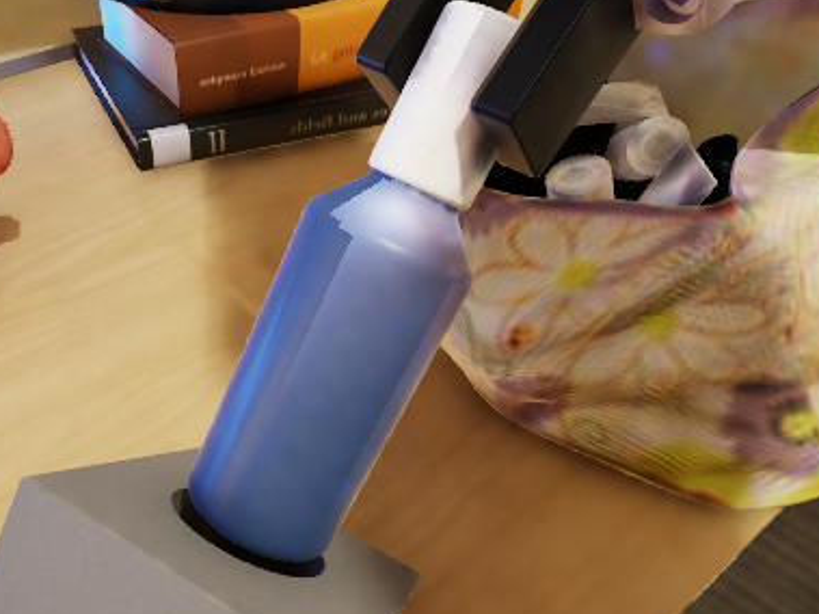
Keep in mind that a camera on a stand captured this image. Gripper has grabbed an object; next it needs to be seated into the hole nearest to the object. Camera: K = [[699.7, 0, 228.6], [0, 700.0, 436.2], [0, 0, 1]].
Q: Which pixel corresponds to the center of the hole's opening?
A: (248, 529)
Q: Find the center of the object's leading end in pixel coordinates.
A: (255, 515)
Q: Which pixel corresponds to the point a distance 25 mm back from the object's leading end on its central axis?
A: (302, 424)
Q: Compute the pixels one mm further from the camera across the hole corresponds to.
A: 1.4
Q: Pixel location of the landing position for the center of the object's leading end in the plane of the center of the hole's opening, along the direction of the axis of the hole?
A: (249, 529)
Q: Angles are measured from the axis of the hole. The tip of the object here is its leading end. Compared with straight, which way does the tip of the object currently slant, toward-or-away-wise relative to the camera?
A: Away from the camera
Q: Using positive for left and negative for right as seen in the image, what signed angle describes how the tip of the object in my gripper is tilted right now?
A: 2°
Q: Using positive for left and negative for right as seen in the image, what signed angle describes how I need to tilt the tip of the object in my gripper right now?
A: -2°
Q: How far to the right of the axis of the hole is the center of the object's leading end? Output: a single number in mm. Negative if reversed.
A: 0
